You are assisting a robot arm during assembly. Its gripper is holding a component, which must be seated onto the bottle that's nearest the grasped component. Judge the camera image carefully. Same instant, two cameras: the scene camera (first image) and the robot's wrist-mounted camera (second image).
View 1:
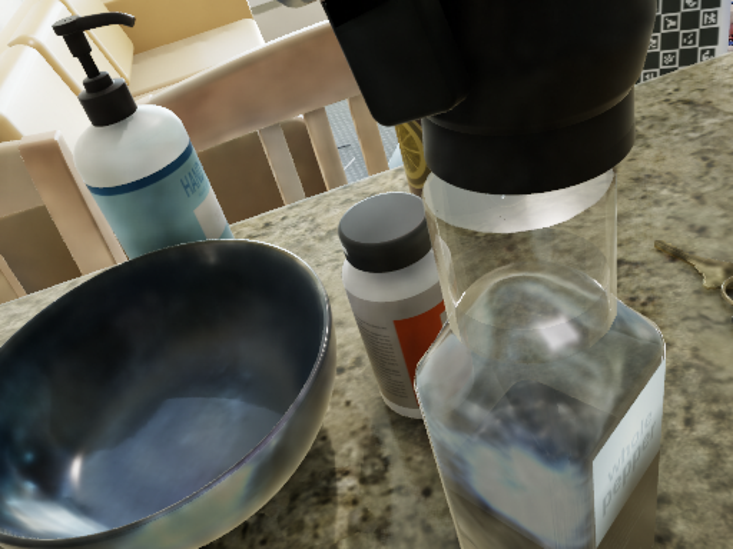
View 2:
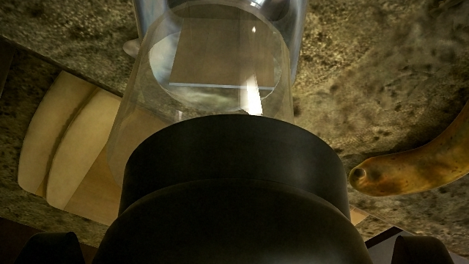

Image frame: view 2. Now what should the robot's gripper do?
Move the component 7.9 mm left and 2.3 mm away from the camera. Then slide it straight on.

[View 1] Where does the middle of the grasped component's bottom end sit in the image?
[525, 140]

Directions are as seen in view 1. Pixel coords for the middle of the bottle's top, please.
[514, 176]

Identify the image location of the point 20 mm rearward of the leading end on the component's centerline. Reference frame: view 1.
[520, 56]

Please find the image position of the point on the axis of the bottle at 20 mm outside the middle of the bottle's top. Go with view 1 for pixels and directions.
[505, 96]

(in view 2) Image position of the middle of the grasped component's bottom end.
[234, 190]

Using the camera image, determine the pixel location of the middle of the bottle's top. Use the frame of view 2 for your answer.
[201, 175]

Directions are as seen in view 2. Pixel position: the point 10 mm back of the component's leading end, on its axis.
[234, 231]

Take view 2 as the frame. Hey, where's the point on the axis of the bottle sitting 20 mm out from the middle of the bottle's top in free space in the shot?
[190, 256]

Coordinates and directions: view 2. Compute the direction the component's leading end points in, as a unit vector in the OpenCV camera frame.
[0.02, -0.74, 0.67]

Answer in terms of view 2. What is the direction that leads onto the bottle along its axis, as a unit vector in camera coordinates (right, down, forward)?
[0.05, -0.72, 0.69]

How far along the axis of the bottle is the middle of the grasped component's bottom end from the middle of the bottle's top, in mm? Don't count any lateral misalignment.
4.9 mm

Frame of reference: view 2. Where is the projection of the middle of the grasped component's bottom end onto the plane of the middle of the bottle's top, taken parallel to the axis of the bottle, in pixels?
[235, 172]

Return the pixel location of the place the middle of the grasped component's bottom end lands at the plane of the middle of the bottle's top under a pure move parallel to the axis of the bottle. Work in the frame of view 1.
[527, 158]

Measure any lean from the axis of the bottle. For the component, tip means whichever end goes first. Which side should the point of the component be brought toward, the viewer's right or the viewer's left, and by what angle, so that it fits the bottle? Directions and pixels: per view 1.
The viewer's right, 2°

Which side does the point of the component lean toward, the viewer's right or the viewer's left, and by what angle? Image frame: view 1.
The viewer's left, 2°

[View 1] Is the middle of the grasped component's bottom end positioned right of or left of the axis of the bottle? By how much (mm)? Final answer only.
3.3 mm right
